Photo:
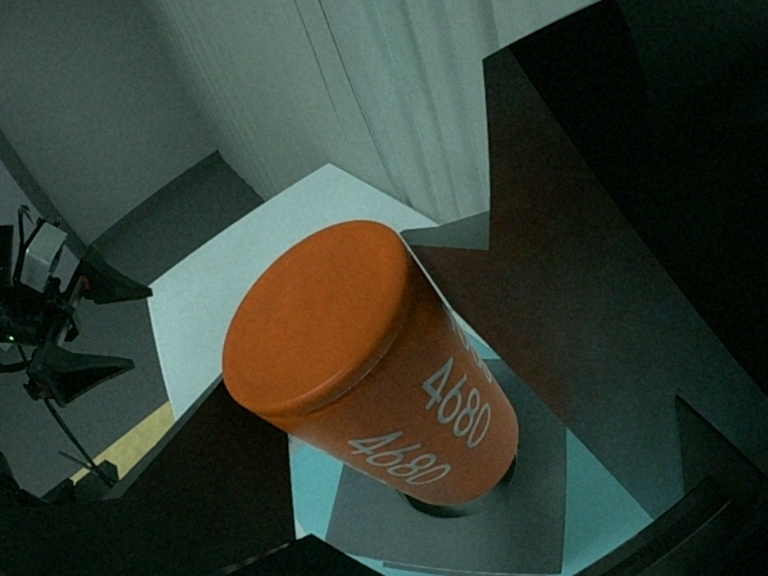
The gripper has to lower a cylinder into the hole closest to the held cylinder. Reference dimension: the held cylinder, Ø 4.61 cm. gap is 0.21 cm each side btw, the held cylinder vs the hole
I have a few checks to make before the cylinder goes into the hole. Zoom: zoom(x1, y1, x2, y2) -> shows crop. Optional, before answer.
zoom(250, 186, 640, 576)
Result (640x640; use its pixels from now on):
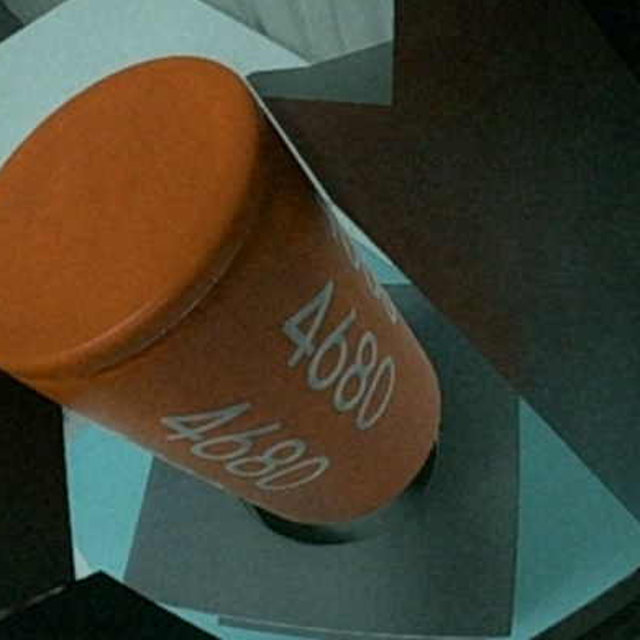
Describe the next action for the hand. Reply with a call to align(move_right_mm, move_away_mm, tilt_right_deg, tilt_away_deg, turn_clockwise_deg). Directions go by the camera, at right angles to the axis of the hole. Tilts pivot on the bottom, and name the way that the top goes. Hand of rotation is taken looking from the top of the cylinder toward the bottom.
align(-2.1, 3.0, 13, -5, 0)
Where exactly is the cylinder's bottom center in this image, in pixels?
(331, 417)
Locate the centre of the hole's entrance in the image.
(331, 442)
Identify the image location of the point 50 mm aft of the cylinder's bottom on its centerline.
(209, 308)
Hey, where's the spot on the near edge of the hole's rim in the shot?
(369, 537)
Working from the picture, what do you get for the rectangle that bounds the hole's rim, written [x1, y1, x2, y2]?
[229, 349, 438, 544]
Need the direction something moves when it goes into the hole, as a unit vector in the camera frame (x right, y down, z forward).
[0.27, 0.66, 0.70]
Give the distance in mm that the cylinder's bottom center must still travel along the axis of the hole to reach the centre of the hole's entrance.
23.6 mm
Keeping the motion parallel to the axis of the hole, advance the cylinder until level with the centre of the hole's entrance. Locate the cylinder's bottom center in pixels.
(344, 449)
